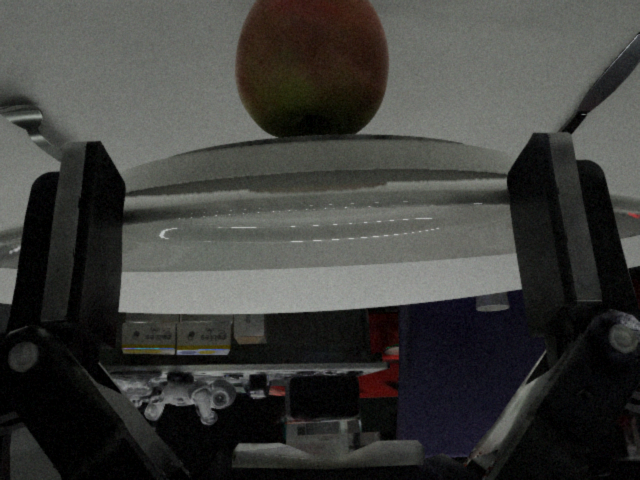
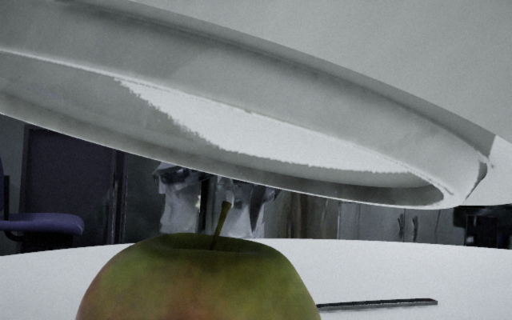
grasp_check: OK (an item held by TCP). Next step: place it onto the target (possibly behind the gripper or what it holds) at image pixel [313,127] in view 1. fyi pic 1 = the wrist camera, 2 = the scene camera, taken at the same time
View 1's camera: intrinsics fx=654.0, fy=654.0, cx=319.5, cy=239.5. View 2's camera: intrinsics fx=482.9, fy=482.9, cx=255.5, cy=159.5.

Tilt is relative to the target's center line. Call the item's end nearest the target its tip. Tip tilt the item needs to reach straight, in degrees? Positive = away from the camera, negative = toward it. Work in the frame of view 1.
+11°

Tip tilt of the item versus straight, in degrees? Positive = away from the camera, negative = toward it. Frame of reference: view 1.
-11°

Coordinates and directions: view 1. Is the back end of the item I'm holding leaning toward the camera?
No.

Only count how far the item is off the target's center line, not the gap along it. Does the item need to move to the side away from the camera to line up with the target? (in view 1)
Yes
